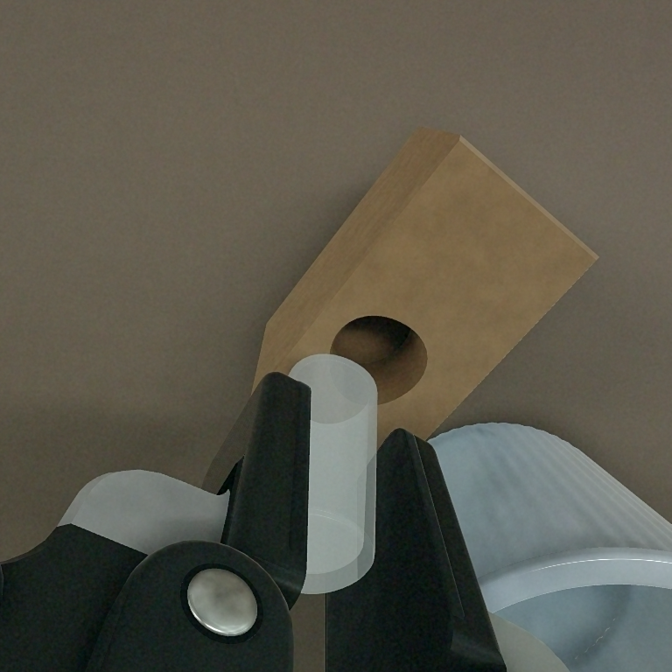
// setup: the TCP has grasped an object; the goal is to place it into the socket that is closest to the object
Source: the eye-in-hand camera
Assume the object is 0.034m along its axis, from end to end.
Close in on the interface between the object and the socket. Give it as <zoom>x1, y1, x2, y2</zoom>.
<zoom>100, 270, 480, 650</zoom>
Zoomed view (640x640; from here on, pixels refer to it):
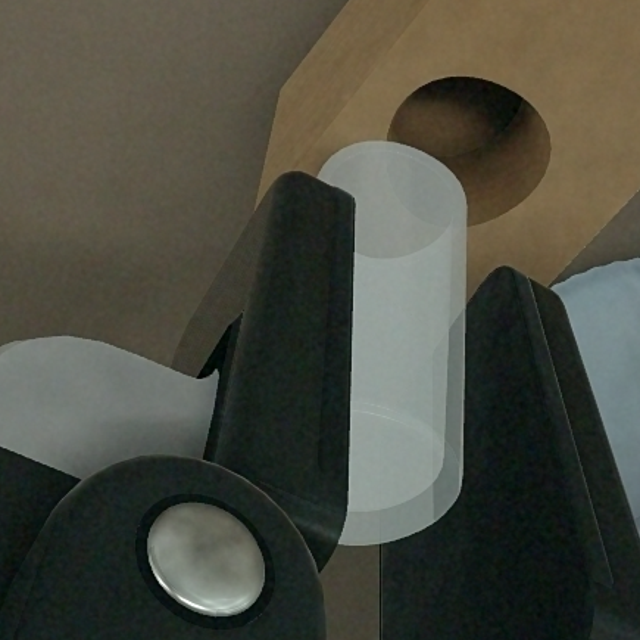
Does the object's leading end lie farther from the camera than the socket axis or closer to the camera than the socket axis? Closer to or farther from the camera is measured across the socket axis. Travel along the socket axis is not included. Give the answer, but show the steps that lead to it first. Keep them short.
Leading end at [387, 205], socket at [465, 154]
Gap along the axis ≈ 4.3 mm
Pushed straight in, it lands at [386, 186]
Its miss has a component of 21.0 px farther from the camera
Scale that way ≈ 8.47 px/mm
Offset = 21.0 / 8.47 = 2.5 mm
Final answer: Farther
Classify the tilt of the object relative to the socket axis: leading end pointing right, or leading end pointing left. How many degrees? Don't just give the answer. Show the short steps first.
Leading end at [387, 205]
30 mm back along its center line: [362, 434]
If it were straight, that would be at [398, 399]
The difference has a component of 41.8 px left
At about 13.45 px/mm, that's 41.8 / 13.45 = 3.1 mm
Its rear end leans asin(3.1 / 30) = 6° that way, so its leading end points right
Final answer: Right, 6°
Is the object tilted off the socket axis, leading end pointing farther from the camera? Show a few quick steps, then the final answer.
Leading end at [387, 205]
30 mm back along its center line: [362, 434]
If it were straight, that would be at [398, 399]
The difference has a component of 32.5 px farther from the camera
At about 10.85 px/mm, that's 32.5 / 10.85 = 3.0 mm
Its rear end leans asin(3.0 / 30) = 6° that way, so its leading end points closer to the camera
Final answer: No
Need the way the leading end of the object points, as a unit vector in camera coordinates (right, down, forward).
[0.05, -0.48, 0.87]
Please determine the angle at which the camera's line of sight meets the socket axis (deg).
26°
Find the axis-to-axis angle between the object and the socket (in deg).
8°
